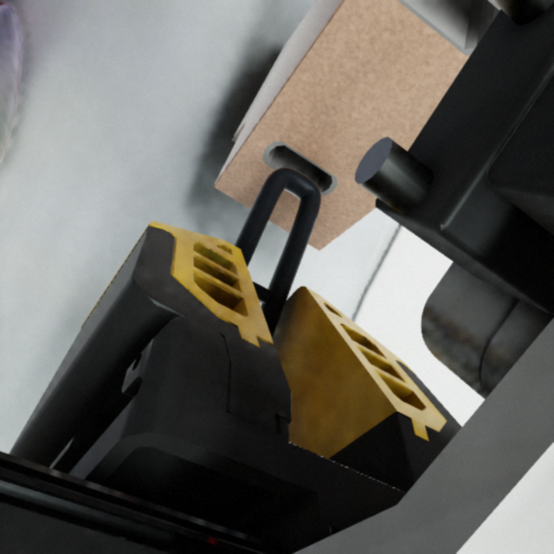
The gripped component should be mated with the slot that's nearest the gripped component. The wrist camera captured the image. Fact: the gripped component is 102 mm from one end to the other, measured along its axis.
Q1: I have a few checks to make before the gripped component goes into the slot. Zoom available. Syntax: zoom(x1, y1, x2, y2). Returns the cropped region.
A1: zoom(190, 120, 410, 340)
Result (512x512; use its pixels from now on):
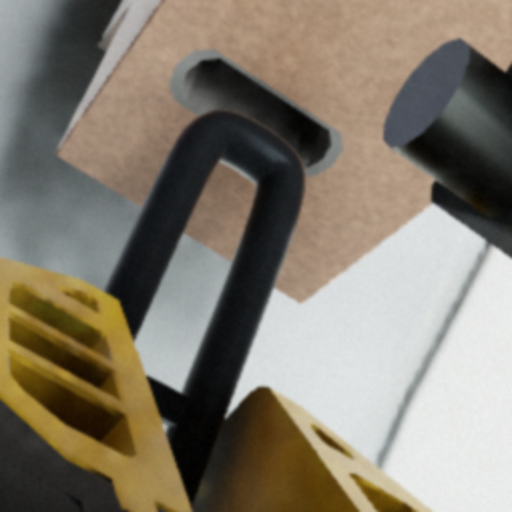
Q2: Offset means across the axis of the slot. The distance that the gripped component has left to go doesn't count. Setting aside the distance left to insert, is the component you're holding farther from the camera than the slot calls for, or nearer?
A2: Nearer
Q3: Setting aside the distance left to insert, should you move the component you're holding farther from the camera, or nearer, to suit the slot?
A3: Farther
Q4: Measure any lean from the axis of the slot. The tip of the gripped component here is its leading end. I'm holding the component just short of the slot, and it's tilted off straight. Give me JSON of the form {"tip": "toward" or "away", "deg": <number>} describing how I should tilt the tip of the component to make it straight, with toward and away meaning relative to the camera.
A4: {"tip": "away", "deg": 13}
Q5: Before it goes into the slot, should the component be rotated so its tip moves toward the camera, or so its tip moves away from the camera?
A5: It should be rotated so its tip moves away from the camera.
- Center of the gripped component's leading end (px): x=257, y=128
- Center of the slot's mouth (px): x=256, y=116
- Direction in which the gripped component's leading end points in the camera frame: [0.36, -0.88, 0.32]
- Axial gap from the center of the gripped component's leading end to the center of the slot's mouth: 4 mm
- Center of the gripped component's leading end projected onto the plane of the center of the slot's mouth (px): x=264, y=109
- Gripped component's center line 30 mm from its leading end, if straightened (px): x=191, y=298
